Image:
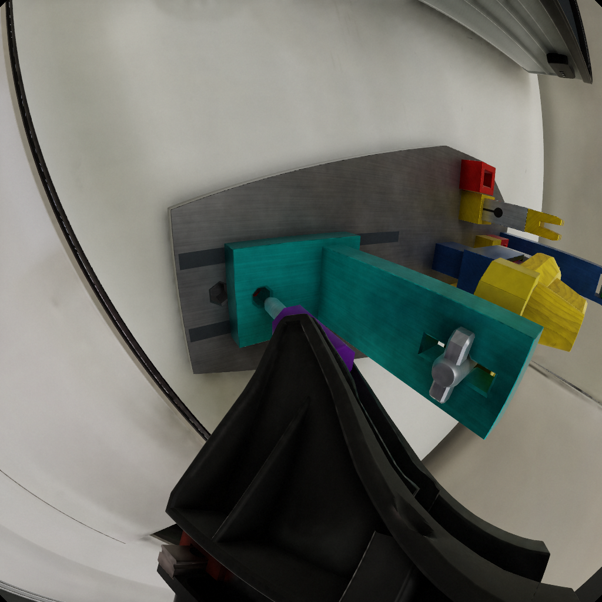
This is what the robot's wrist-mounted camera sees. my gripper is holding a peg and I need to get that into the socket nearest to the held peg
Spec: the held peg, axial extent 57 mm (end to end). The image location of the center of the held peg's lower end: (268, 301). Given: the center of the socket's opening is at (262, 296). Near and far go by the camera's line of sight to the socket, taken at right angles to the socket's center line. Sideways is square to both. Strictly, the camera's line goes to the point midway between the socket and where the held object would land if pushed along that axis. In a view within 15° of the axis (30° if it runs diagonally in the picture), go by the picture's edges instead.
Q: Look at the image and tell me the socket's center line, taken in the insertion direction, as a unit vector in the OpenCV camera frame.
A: [-0.52, -0.36, 0.77]

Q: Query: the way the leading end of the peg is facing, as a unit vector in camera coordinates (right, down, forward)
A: [-0.49, -0.41, 0.77]

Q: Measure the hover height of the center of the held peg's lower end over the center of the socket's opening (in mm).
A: 2

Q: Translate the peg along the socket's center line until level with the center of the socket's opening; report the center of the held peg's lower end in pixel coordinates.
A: (267, 300)

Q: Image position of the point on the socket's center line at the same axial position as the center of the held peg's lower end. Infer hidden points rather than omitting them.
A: (264, 298)

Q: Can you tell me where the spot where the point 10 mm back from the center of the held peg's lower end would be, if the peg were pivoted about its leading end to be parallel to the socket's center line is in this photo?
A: (278, 309)

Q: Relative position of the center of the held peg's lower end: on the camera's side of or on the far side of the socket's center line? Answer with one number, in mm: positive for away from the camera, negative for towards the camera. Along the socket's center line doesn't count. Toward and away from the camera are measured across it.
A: 3

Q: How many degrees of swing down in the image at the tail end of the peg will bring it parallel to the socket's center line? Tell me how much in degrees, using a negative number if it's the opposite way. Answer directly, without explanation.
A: -3
